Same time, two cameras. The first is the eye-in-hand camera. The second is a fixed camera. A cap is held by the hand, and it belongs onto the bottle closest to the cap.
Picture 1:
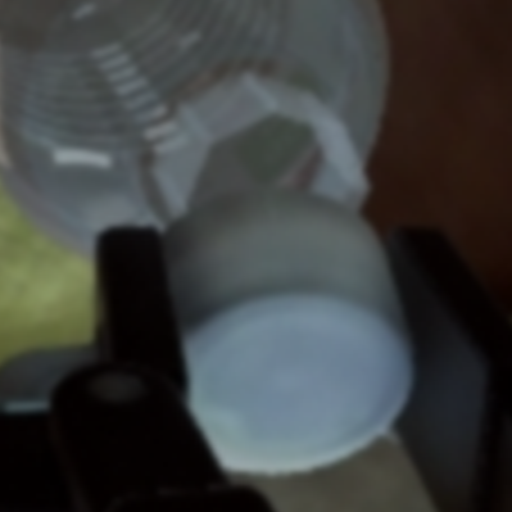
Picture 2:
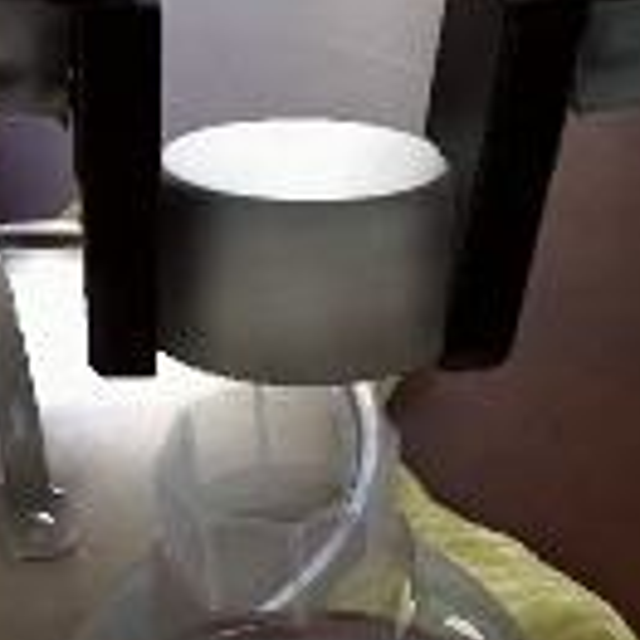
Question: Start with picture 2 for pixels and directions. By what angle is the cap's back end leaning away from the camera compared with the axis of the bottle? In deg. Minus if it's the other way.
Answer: +16

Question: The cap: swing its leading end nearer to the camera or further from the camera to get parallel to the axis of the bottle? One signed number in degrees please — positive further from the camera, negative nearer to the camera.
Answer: +16

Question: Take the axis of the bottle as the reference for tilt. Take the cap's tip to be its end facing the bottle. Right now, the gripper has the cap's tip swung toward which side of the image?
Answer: Left

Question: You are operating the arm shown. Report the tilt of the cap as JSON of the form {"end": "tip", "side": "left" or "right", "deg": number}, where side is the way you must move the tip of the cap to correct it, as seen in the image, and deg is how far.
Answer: {"end": "tip", "side": "right", "deg": 5}

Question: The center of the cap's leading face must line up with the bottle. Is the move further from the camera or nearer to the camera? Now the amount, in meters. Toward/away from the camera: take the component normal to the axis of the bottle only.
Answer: Nearer, 0.0082 m

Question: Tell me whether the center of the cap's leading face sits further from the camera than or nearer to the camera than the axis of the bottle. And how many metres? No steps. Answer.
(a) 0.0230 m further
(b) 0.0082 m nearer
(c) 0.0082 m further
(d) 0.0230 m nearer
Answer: c

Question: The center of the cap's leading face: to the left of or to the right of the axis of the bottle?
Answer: Right
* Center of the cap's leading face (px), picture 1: [260, 285]
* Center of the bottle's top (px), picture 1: [273, 196]
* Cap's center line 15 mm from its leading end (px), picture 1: [280, 376]
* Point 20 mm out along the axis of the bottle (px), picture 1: [327, 265]
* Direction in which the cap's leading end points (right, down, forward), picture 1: [-0.02, -0.56, 0.83]
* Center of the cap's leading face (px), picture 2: [298, 330]
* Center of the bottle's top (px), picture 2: [274, 450]
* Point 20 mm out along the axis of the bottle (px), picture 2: [264, 280]
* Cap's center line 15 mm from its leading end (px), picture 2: [304, 176]
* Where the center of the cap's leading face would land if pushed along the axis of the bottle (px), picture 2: [301, 396]
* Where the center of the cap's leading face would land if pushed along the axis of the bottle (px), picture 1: [241, 256]
